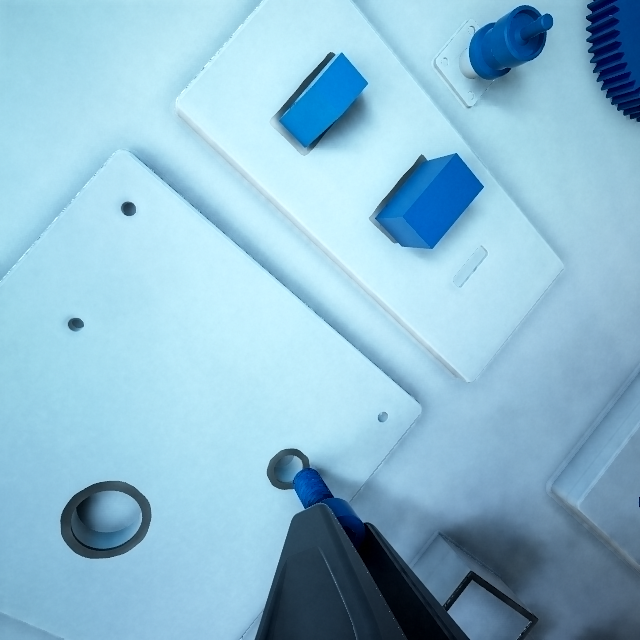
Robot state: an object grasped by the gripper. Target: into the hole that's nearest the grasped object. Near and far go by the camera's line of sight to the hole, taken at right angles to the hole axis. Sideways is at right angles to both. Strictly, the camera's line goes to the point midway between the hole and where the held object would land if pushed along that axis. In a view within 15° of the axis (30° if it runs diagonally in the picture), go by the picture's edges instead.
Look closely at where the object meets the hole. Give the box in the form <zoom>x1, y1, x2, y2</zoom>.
<zoom>250, 420, 350, 520</zoom>
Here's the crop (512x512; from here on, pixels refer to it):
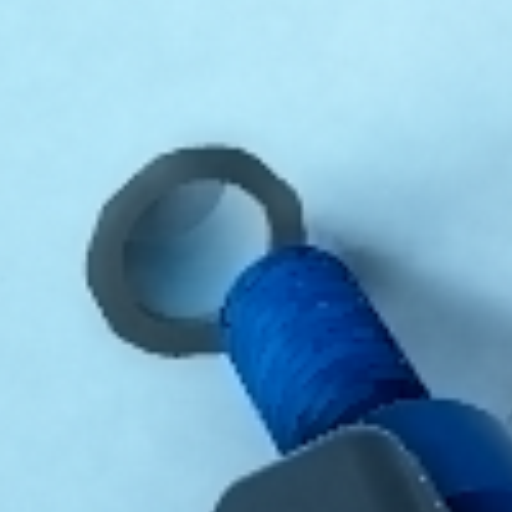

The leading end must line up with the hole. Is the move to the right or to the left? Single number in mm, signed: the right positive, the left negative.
-2.9

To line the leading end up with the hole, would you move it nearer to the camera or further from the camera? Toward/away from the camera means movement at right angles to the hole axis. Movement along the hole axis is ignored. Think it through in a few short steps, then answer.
Leading end at x=286, y=308, hole at x=197, y=253
Gap along the axis ≈ 4.8 mm
Pushed straight in, it lands at x=263, y=266
Its miss has a component of 43.9 px further from the camera
Scale that way ≈ 15.48 px/mm
Offset = 43.9 / 15.48 = 2.8 mm
So: nearer
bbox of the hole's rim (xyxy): [121, 180, 273, 326]
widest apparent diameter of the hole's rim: 160 px
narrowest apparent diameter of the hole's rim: 135 px
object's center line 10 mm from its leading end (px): x=342, y=404
